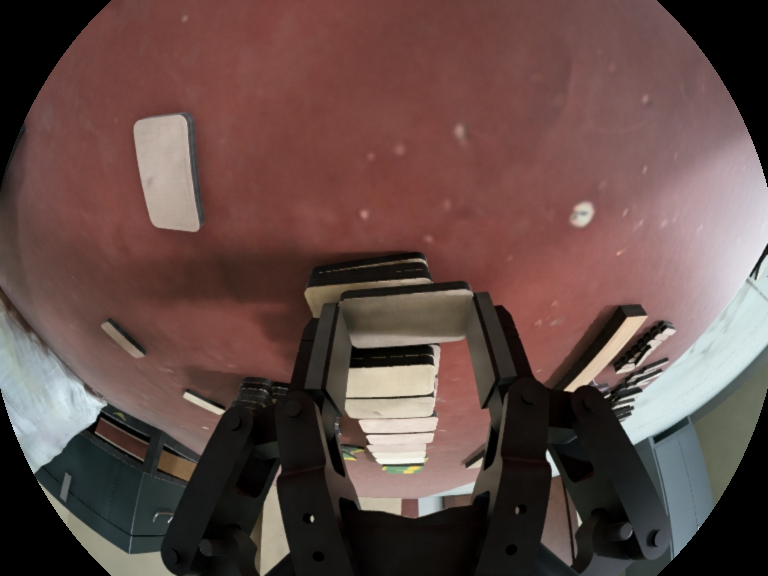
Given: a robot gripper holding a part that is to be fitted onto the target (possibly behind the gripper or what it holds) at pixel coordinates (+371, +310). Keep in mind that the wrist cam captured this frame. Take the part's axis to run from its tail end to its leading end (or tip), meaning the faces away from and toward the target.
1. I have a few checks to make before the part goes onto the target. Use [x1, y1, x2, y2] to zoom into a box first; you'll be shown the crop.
[220, 120, 550, 450]
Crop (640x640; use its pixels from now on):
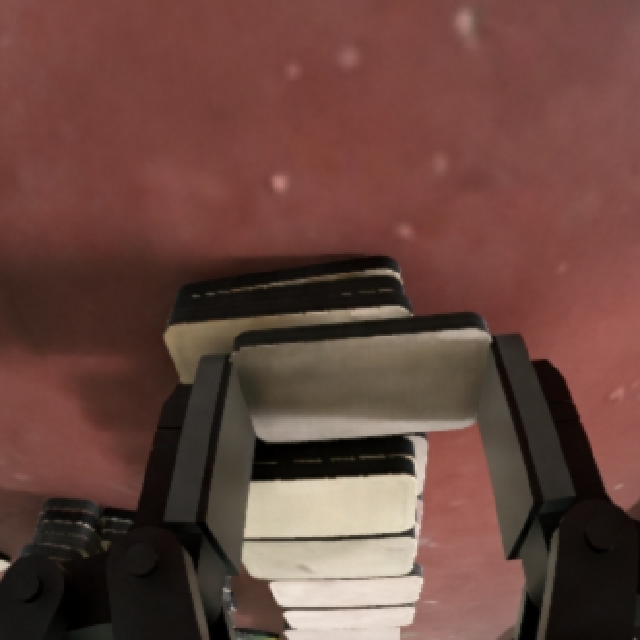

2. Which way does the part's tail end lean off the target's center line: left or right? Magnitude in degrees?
0°

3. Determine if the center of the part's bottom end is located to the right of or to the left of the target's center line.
Right

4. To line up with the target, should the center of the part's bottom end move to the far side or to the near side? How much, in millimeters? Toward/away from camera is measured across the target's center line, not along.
Near side, 0.8 mm

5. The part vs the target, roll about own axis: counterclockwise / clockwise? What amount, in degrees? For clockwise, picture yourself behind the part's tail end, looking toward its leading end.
0°

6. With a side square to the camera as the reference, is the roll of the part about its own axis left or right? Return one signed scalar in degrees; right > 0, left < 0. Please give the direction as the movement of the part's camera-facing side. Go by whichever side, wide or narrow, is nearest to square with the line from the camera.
-2

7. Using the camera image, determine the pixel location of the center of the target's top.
(293, 369)

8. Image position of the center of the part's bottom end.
(362, 374)

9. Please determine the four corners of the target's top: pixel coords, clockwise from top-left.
(156, 325), (416, 304), (414, 406), (198, 419)

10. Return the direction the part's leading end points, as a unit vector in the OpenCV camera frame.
[0.02, -0.66, 0.75]

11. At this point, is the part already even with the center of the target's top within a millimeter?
Yes

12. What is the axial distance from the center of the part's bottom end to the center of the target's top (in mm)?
0.5 mm

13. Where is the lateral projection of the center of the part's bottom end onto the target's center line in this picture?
(293, 371)

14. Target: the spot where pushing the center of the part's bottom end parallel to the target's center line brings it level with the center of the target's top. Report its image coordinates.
(362, 372)

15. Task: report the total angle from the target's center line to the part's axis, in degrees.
1°
